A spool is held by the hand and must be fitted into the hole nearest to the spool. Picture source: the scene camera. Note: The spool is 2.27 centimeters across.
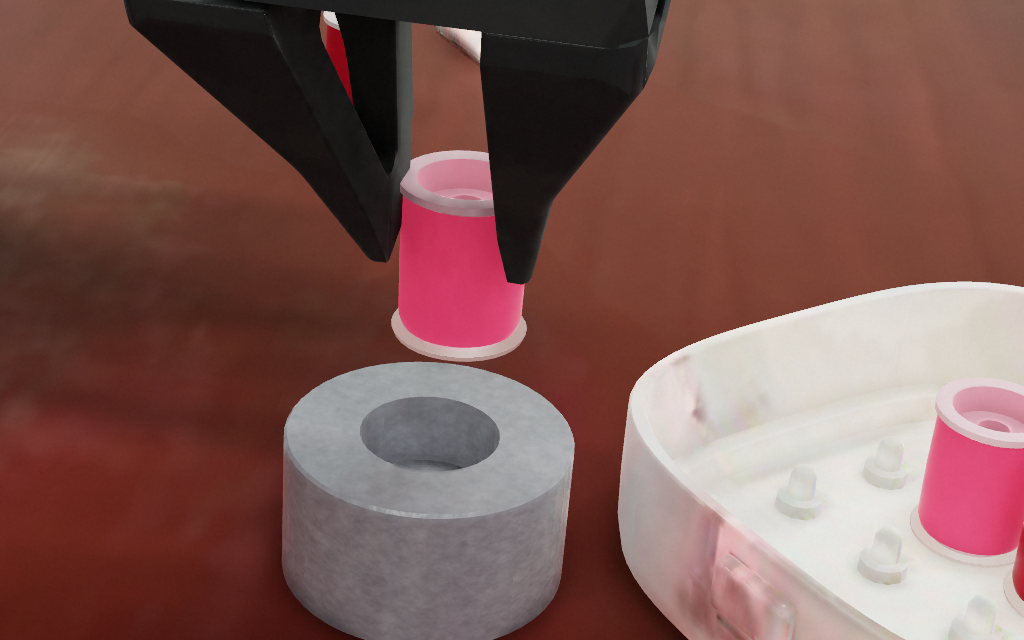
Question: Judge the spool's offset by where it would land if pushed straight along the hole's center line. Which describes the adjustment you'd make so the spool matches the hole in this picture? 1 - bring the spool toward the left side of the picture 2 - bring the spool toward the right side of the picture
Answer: 1
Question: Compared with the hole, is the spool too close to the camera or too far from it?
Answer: Too close
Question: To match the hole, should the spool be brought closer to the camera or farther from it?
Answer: Farther
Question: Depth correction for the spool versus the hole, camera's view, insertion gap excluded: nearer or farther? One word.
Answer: farther
